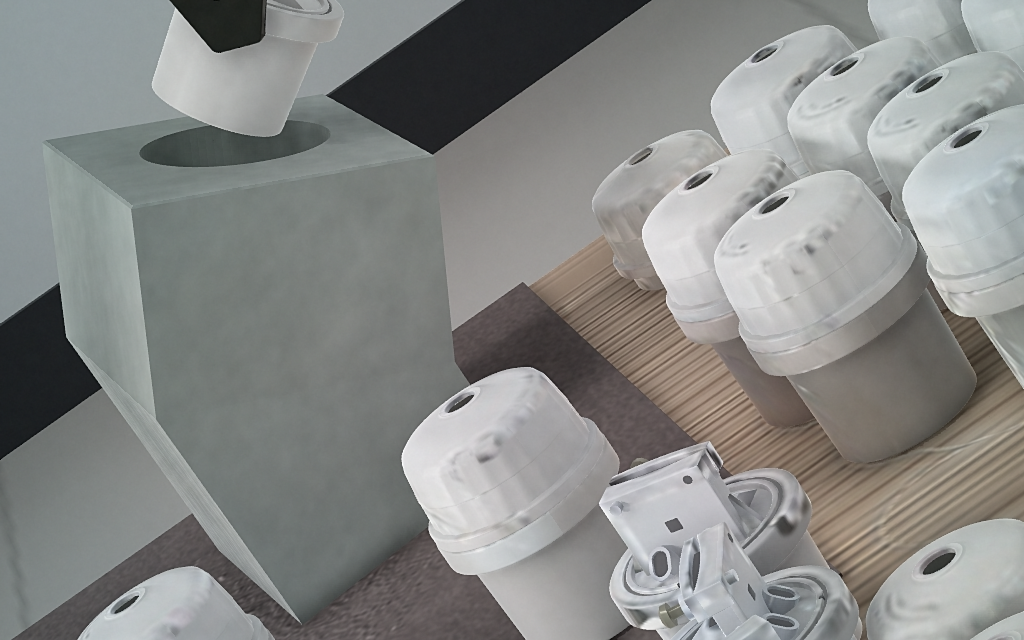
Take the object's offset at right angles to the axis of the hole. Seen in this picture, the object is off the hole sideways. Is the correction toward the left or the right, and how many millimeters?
Toward the right, 4 mm

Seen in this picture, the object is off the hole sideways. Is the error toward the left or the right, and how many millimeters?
Toward the left, 4 mm

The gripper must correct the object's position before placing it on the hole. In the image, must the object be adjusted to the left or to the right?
To the right

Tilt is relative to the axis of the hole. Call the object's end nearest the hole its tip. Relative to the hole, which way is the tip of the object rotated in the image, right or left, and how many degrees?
Left, 25 degrees

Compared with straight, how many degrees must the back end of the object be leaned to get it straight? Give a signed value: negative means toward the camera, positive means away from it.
+5°
